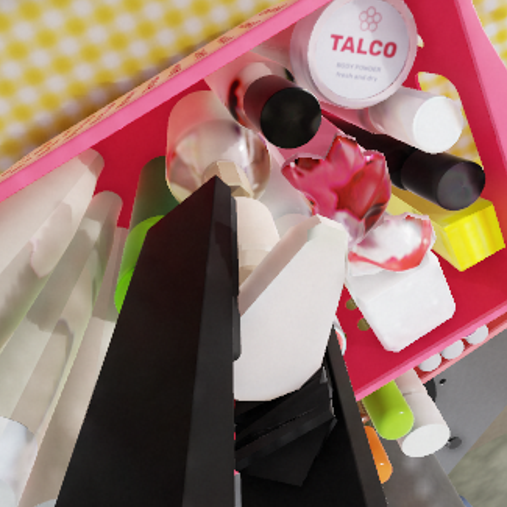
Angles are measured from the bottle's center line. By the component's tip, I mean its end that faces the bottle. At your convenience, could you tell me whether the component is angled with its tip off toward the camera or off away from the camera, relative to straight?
Toward
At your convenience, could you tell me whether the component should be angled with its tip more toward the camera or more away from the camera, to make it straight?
Away
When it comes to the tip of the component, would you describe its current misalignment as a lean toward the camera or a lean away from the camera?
Toward
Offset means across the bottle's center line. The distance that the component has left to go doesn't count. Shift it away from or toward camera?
Away
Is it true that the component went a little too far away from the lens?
No
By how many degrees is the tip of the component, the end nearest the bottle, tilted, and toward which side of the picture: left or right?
4° to the right
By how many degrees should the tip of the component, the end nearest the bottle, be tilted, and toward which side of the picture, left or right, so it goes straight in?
4° to the left
